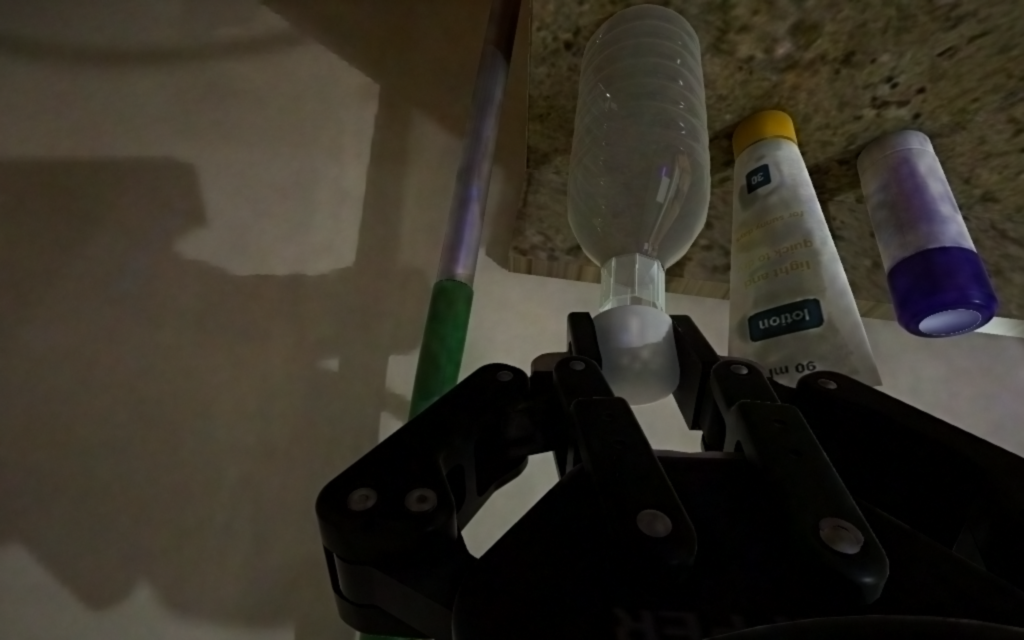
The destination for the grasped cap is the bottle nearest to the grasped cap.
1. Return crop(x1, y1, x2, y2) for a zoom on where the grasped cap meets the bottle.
crop(520, 200, 720, 400)
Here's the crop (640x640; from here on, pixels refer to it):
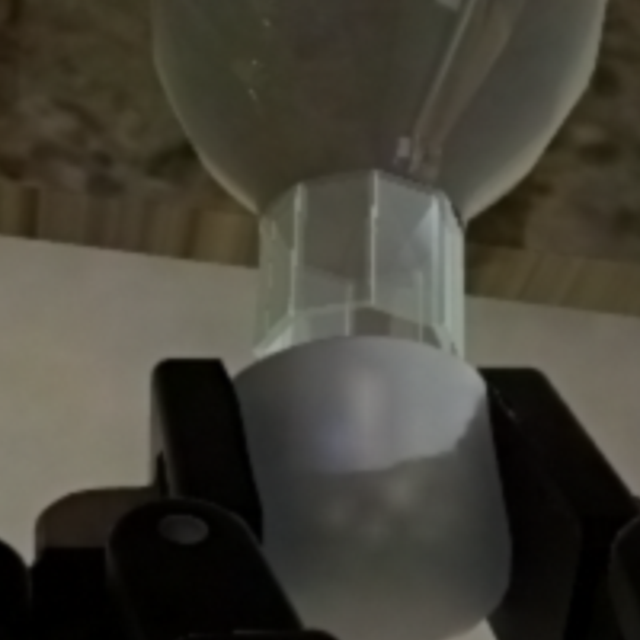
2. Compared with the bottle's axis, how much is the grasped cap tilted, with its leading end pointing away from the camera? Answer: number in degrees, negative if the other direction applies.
3
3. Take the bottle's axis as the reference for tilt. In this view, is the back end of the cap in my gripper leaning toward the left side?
No
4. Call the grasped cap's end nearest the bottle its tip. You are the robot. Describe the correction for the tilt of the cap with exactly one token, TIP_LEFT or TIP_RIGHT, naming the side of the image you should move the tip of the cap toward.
TIP_RIGHT
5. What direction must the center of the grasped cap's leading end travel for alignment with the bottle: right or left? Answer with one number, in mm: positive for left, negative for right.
-0.8
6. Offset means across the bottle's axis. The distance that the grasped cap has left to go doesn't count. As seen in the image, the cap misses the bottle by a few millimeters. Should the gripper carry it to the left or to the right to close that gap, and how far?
To the right, 0.8 mm
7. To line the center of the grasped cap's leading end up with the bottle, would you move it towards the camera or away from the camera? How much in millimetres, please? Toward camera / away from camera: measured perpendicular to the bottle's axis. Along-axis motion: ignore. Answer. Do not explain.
away, 10.2 mm
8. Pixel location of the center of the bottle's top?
(356, 358)
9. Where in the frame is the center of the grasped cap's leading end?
(347, 415)
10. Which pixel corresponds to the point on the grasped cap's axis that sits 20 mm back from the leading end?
(367, 586)
